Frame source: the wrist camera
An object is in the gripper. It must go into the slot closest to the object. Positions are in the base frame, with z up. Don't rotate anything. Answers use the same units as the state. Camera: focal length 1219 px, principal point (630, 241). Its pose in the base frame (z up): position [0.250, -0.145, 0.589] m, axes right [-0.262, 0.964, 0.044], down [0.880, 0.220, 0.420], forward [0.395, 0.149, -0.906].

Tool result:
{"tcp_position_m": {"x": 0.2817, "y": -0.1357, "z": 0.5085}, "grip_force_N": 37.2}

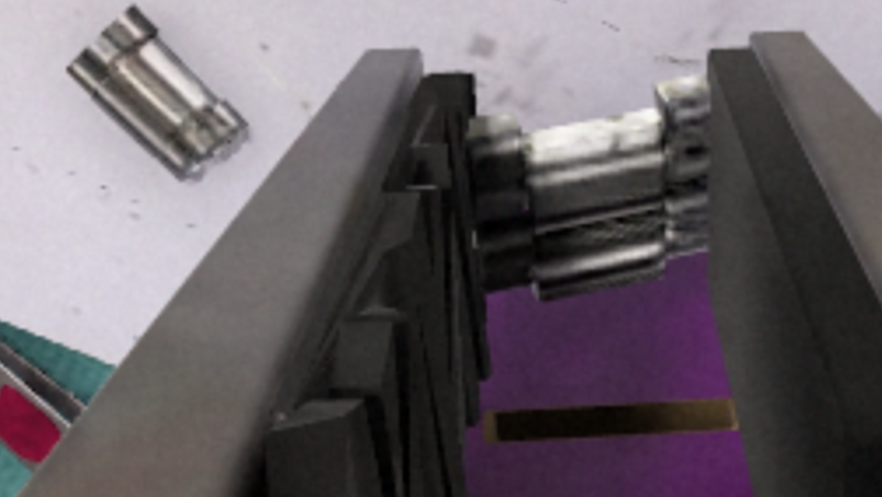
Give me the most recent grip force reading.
37.2 N

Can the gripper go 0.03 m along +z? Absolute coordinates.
{"x": 0.2817, "y": -0.1357, "z": 0.5385}

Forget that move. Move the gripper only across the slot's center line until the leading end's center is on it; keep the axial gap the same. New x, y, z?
{"x": 0.2816, "y": -0.1354, "z": 0.5083}
